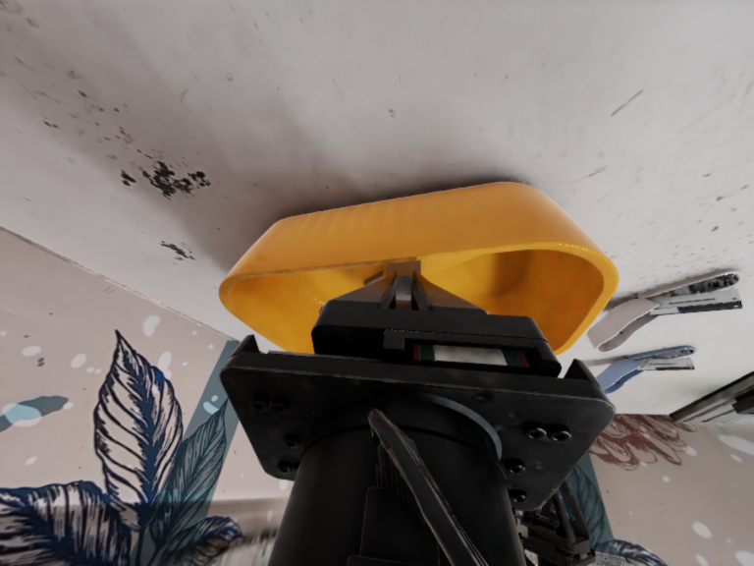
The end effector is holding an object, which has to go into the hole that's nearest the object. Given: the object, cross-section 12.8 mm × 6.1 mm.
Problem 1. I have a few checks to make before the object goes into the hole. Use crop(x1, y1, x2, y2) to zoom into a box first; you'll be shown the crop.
crop(370, 250, 470, 350)
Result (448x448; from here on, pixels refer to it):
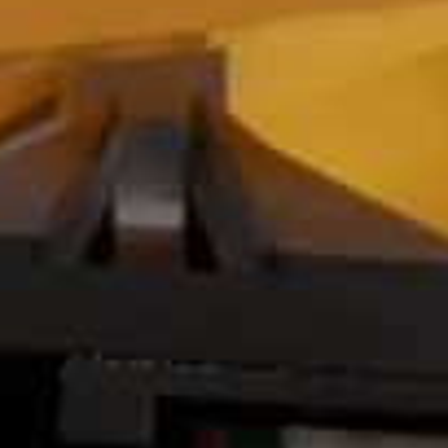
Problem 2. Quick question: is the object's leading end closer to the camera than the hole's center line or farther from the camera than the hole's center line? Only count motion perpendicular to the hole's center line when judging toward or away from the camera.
Closer
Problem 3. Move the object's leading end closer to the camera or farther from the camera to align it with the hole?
Farther
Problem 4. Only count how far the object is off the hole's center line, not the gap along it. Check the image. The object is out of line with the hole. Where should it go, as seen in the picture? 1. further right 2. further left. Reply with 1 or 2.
2
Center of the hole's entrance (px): [136, 263]
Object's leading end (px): [150, 209]
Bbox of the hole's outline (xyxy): [89, 240, 181, 287]
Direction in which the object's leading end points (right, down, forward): [0.05, 0.58, 0.82]
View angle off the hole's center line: 29 degrees
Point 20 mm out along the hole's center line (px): [135, 200]
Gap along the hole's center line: 21.9 mm
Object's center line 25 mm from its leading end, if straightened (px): [152, 111]
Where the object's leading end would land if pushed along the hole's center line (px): [149, 279]
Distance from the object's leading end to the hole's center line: 3.6 mm
